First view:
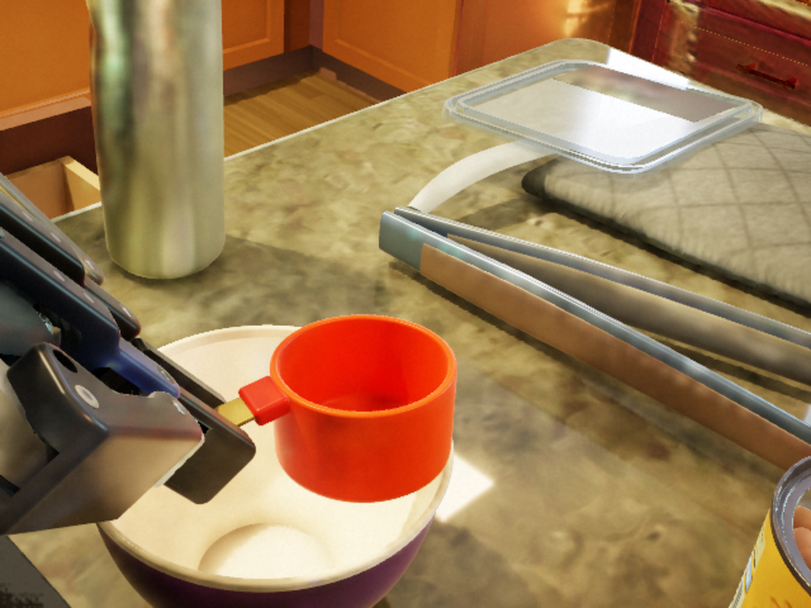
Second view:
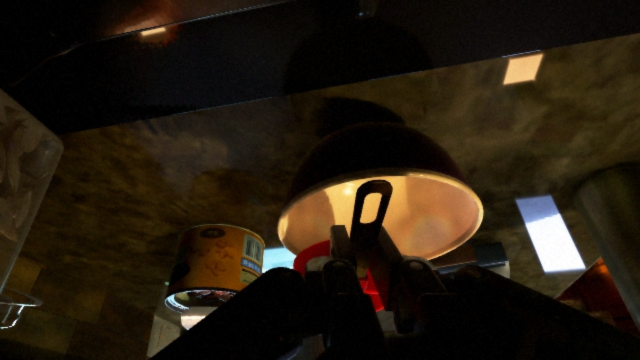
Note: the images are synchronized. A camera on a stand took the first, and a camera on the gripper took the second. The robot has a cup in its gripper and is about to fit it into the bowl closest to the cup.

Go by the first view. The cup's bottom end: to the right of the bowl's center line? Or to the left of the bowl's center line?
Right

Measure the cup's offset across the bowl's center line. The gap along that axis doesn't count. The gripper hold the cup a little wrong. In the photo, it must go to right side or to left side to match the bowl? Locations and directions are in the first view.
Left side

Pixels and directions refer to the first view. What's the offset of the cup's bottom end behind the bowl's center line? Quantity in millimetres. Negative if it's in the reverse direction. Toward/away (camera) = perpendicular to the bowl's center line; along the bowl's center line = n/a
-10.0

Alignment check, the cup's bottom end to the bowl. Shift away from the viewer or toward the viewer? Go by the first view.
Away

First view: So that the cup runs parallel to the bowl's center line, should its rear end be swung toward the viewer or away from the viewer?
Toward

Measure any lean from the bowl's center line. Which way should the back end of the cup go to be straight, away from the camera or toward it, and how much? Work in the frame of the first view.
Toward the camera, 6 degrees.

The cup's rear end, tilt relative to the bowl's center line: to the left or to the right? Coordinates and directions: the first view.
Left

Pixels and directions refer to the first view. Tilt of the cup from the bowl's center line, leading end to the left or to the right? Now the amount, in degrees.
Right, 3°
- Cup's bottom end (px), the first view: x=363, y=451
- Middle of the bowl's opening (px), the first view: x=268, y=436
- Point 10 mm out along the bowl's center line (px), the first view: x=269, y=411
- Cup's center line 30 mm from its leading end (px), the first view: x=363, y=366
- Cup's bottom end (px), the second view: x=335, y=254
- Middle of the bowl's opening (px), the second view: x=377, y=233
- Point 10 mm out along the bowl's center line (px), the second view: x=379, y=249
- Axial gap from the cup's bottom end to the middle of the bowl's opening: 4.4 mm
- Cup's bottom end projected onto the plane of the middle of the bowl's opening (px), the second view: x=335, y=248
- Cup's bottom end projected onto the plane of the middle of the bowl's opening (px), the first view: x=362, y=462
